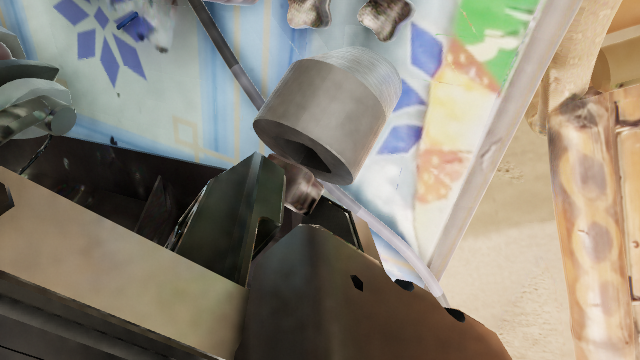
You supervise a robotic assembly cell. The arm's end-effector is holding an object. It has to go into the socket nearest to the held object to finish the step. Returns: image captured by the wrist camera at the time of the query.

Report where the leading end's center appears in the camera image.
(298, 170)

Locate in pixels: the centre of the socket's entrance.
(302, 155)

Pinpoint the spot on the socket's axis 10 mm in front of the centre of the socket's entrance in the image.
(287, 179)

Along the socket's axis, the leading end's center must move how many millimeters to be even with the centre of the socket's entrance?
5 mm

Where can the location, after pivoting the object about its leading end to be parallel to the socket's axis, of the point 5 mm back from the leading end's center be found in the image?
(291, 182)

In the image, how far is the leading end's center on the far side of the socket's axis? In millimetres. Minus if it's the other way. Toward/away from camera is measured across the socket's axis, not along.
2

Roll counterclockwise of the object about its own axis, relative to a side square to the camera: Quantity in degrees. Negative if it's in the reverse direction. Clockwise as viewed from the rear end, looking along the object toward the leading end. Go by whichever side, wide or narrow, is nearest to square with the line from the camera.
36

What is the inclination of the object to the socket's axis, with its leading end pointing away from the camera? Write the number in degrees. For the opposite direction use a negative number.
-4

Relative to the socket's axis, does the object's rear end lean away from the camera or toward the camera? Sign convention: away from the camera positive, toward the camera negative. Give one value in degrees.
4

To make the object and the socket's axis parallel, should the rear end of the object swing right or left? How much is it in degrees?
right, 1°
